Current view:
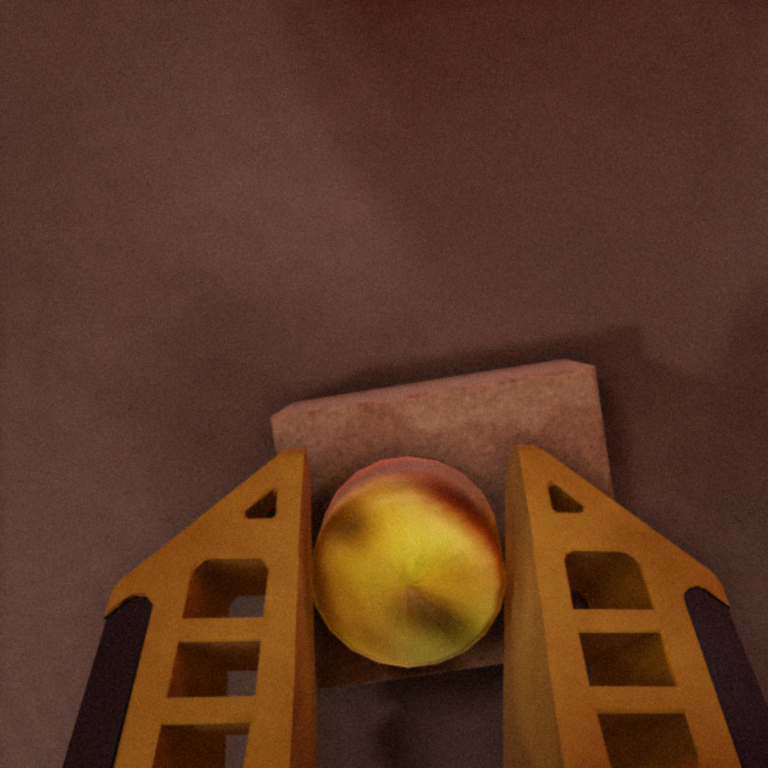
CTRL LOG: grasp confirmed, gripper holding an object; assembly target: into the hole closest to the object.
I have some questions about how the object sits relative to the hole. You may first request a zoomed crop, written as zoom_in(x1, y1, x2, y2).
zoom_in(190, 340, 550, 700)
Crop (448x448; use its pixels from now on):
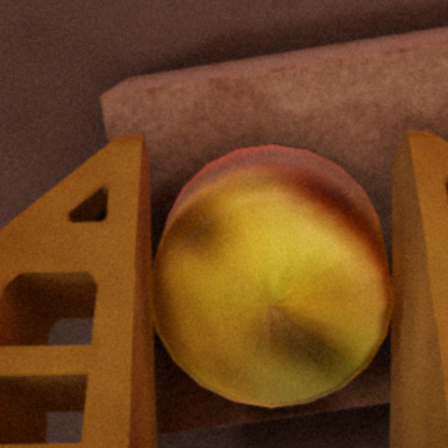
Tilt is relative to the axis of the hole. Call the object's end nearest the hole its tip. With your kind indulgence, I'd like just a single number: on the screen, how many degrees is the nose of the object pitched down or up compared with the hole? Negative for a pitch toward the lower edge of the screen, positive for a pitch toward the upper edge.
+9°
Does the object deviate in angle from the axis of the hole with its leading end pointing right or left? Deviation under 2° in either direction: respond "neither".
neither
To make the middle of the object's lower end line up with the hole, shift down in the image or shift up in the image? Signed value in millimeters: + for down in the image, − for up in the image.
2.7
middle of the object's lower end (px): (273, 248)
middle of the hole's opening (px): (274, 248)
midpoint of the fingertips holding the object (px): (274, 139)
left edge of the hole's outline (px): (169, 247)
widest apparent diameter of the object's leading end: 217 px
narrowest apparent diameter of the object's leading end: 200 px
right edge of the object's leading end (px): (383, 250)
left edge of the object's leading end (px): (163, 246)
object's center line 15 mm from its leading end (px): (270, 298)
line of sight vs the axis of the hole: 15°
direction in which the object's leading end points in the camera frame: [0.05, -0.23, 0.97]
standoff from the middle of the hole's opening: 10.4 mm
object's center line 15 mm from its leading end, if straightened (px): (272, 280)
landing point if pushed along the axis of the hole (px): (273, 230)
